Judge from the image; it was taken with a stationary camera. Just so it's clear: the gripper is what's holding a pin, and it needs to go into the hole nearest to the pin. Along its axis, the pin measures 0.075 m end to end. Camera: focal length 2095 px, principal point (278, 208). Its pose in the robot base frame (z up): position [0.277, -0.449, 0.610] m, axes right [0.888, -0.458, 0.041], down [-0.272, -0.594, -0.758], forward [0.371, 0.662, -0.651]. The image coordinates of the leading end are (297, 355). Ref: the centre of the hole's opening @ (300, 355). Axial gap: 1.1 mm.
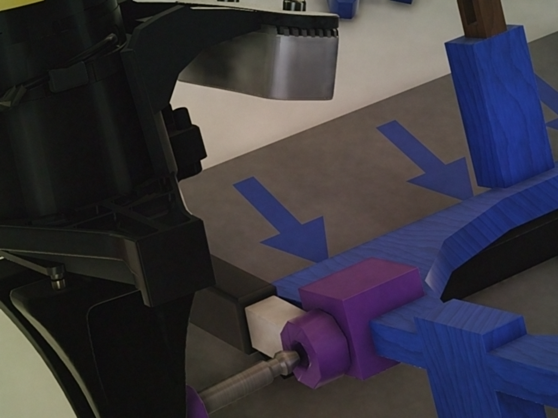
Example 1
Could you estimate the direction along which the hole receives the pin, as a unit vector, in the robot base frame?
[0.99, 0.14, 0.02]
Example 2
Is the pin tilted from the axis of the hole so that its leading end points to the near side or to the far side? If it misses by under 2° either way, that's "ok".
near side
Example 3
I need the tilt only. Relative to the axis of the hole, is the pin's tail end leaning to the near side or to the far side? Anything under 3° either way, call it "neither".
far side
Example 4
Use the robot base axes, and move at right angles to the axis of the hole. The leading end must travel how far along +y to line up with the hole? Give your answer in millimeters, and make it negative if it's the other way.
-0.1
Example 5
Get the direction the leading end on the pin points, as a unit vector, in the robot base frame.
[0.99, 0.08, 0.11]
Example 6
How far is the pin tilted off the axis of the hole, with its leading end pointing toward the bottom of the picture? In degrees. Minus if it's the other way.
-1
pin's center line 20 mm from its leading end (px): (244, 382)
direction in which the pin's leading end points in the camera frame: [0.85, -0.40, 0.35]
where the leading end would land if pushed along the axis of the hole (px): (300, 354)
